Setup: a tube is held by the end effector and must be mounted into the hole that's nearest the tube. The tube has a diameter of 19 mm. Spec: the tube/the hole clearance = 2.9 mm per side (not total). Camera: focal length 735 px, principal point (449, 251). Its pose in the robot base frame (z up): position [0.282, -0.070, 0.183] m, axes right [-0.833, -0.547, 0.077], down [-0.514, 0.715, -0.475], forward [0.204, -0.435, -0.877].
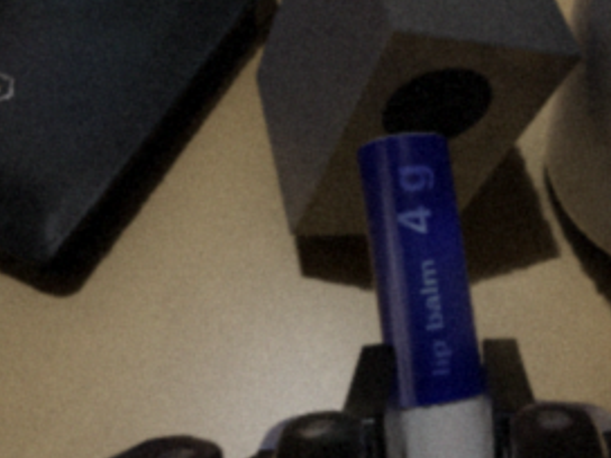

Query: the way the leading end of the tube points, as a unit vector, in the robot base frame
[0.65, -0.67, 0.36]
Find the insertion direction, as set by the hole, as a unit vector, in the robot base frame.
[0.76, -0.65, 0.00]
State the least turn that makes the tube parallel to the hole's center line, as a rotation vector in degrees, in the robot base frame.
[14, 16, 5]
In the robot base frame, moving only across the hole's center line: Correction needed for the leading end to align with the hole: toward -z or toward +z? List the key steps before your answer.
Move to the right ≈ 9.7 mm, along [-0.63, -0.74, 0.24]
Move away from the viewer ≈ 4.6 mm, along [-0.16, -0.18, -0.97]
z: 9.7 × 0.24 + 4.6 × -0.97 = -2.1 mm
So: -z
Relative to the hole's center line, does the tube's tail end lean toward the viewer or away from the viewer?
away
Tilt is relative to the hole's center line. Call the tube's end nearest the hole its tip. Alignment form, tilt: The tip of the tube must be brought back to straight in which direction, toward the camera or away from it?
The tip must be brought back 20° away from the camera.
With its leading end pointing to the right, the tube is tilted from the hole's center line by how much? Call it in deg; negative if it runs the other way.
+10
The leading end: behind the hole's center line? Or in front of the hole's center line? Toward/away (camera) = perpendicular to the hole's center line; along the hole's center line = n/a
in front
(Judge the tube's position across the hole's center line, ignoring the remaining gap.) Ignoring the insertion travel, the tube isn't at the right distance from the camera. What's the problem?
It's too close to the camera.
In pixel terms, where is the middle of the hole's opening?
(437, 108)
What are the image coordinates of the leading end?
(401, 145)
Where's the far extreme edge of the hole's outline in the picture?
(446, 140)
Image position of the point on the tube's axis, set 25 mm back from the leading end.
(419, 264)
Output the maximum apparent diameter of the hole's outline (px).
115
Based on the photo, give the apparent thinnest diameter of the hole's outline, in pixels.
70
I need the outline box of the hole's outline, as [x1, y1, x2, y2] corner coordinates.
[381, 67, 492, 144]
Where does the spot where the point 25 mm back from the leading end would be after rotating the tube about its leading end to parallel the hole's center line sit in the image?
(434, 248)
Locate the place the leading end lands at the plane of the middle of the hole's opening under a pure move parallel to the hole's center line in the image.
(390, 110)
